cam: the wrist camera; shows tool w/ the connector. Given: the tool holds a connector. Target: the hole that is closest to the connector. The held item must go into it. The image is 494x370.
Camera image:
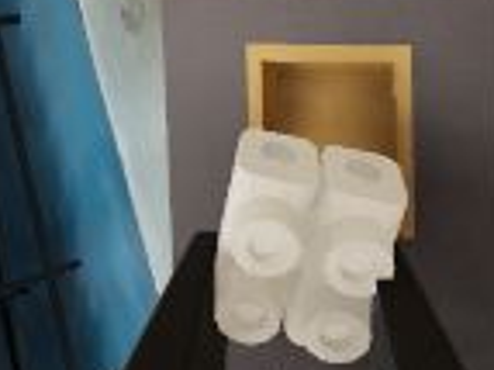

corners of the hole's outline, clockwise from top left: x=260, y=60, x=394, y=63, x=397, y=219, x=265, y=204
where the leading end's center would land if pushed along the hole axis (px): x=324, y=175
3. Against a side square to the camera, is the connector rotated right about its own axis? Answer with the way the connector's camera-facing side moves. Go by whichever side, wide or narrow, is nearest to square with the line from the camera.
yes
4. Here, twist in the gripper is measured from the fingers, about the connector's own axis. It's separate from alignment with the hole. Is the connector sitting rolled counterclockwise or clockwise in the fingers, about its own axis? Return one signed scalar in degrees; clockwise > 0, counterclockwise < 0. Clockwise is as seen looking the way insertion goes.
15
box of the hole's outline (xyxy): [260, 60, 397, 219]
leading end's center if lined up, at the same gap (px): x=302, y=169
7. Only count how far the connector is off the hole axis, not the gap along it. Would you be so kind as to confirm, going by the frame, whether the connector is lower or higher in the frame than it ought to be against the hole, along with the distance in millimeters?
Lower, 6.5 mm
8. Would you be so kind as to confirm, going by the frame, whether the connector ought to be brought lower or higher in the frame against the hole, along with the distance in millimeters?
Higher, 6.5 mm
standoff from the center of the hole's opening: 16.2 mm
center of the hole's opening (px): x=327, y=137
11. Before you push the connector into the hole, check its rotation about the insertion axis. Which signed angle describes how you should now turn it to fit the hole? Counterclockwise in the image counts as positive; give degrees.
+16°
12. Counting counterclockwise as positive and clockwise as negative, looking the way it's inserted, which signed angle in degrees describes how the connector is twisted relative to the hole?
-16°
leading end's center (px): x=299, y=214
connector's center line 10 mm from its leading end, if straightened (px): x=279, y=246
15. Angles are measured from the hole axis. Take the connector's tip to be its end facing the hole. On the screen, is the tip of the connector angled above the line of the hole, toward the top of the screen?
Yes
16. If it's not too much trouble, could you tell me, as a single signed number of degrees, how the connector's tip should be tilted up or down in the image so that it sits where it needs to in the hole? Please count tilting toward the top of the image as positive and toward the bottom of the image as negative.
-14°
